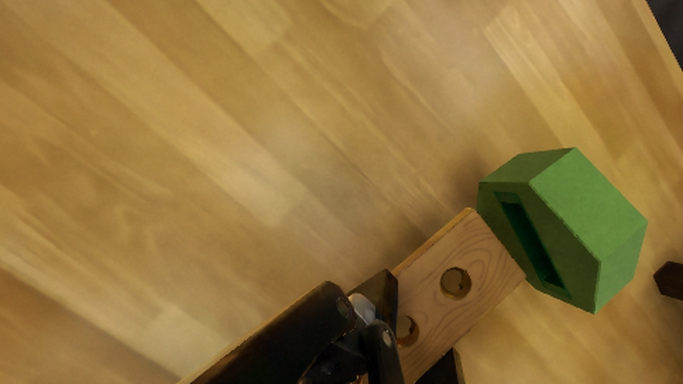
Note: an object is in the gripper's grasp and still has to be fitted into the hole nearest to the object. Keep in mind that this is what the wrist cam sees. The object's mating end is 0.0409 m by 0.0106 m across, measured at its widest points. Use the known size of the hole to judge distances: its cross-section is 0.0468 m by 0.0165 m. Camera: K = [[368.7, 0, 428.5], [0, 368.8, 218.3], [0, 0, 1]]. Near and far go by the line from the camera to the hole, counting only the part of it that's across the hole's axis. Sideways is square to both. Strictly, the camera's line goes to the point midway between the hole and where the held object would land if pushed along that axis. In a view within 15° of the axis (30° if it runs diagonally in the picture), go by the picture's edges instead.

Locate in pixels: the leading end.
(499, 239)
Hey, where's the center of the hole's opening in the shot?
(532, 245)
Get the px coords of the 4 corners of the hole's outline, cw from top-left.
(500, 201), (521, 203), (565, 289), (542, 280)
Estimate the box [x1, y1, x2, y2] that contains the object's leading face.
[470, 205, 526, 272]
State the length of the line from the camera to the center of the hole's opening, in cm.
17.6 cm
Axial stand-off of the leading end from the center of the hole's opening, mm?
11 mm
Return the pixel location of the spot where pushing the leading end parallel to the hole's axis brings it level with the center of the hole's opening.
(517, 225)
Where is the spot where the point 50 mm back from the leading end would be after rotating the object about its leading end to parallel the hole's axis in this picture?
(411, 308)
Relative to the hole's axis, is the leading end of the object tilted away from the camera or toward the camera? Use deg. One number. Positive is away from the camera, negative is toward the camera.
-6
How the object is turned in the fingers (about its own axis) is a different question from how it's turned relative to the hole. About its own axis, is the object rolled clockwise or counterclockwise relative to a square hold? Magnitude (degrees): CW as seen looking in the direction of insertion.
Counterclockwise, 9°
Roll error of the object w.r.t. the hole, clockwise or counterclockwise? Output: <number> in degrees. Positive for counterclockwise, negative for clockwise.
6
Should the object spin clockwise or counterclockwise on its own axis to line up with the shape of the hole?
Clockwise
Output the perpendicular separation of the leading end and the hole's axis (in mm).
11 mm
